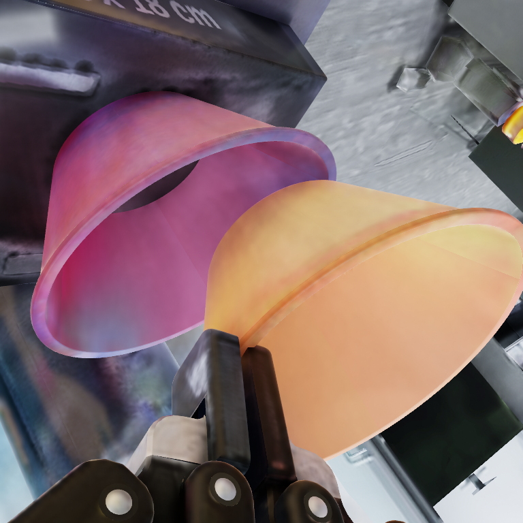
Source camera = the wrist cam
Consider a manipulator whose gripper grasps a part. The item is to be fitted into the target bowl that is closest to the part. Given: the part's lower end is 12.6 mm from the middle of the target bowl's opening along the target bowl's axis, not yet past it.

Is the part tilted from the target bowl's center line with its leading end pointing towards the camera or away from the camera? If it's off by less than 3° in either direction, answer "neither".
Away

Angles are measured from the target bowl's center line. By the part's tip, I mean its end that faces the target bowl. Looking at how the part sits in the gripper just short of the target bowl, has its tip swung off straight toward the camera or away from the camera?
Its tip has swung 15° away from the camera.

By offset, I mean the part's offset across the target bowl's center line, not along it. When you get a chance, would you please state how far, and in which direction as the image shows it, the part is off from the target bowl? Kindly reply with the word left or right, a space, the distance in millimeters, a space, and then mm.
right 28.0 mm

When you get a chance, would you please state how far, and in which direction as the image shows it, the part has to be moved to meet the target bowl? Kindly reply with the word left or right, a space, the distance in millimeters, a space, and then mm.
left 28.0 mm

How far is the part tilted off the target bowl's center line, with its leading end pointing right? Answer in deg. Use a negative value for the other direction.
+1

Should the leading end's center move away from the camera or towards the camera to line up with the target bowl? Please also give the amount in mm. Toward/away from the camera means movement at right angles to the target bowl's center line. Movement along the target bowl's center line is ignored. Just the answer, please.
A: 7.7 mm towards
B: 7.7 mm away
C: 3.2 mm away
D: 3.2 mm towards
A

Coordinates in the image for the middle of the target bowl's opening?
(200, 259)

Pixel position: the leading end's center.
(286, 249)

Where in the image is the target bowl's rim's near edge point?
(137, 192)

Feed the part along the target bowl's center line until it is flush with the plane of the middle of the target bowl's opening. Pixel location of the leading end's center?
(267, 224)
